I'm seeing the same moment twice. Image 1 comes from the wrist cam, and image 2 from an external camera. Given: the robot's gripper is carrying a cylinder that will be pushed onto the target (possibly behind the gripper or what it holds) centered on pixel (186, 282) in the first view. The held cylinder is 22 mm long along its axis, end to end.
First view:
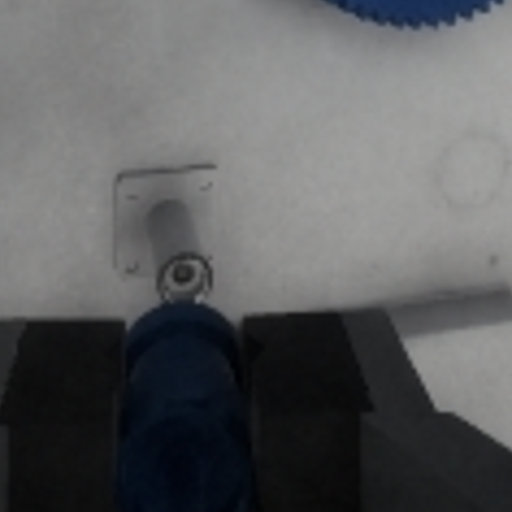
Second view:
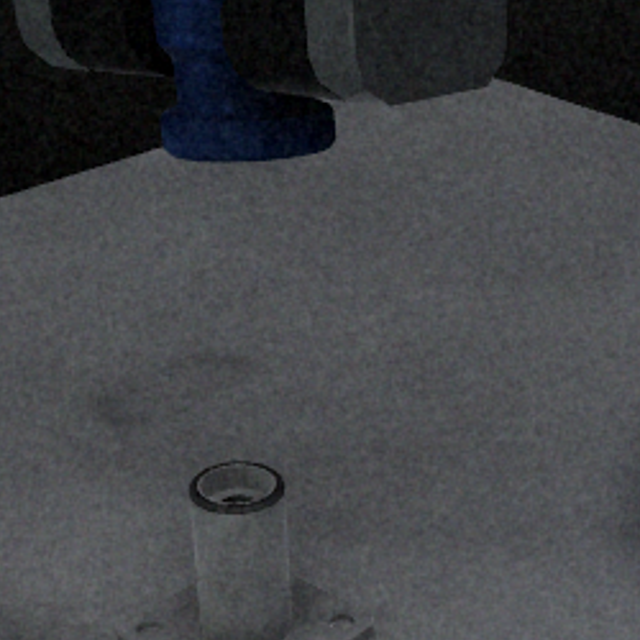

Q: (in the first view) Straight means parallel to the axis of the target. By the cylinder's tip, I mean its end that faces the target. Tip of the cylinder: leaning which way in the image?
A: Right
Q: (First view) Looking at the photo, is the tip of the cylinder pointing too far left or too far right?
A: It's pointing too far right.
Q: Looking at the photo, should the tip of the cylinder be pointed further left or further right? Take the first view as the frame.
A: It should be pointed further left.
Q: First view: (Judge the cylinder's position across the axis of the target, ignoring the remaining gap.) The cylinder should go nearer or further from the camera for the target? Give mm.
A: Further, 10 mm.
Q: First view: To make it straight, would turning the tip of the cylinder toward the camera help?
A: Yes
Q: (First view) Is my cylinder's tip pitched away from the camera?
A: Yes.
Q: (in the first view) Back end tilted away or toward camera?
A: toward
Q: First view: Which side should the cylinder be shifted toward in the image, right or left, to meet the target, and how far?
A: Right, 3 mm
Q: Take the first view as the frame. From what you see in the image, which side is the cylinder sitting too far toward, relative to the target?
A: The left
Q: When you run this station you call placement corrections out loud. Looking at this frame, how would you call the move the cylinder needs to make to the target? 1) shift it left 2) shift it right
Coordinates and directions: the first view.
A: 2
